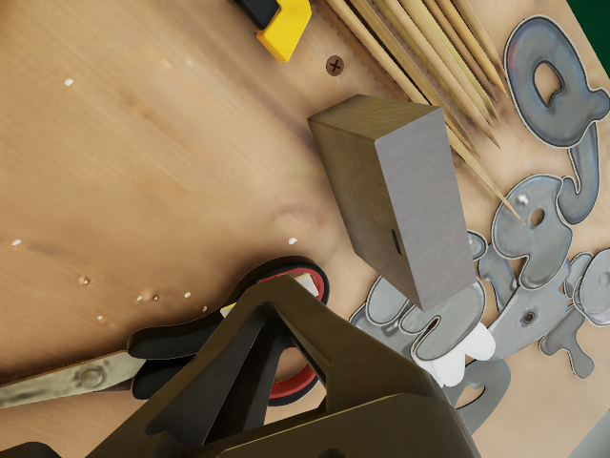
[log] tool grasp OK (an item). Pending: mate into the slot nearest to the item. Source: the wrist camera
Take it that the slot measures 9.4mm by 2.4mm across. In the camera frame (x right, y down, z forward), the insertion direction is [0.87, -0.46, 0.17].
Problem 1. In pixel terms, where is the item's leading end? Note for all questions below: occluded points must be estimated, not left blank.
(314, 283)
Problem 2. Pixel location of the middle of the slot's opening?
(396, 241)
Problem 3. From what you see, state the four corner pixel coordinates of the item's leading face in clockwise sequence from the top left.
(308, 271), (318, 292), (319, 295), (309, 274)
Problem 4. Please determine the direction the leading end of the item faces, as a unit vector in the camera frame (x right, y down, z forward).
[0.92, -0.39, -0.05]
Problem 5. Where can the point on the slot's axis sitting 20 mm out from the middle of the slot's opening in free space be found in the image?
(339, 273)
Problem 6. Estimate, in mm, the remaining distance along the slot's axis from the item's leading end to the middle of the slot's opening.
26.7 mm
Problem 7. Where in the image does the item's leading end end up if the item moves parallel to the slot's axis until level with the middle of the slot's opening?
(386, 243)
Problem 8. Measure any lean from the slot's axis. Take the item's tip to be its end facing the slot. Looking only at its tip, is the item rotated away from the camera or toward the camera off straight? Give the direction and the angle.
Toward the camera, 12°
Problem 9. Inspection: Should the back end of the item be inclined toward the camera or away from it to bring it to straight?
The back end should be inclined 12° toward the camera.
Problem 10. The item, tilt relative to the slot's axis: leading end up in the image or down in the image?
Down
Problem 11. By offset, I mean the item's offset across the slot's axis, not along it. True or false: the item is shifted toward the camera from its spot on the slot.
False
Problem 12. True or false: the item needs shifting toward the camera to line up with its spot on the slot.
True
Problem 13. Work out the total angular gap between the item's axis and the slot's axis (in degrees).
14 degrees
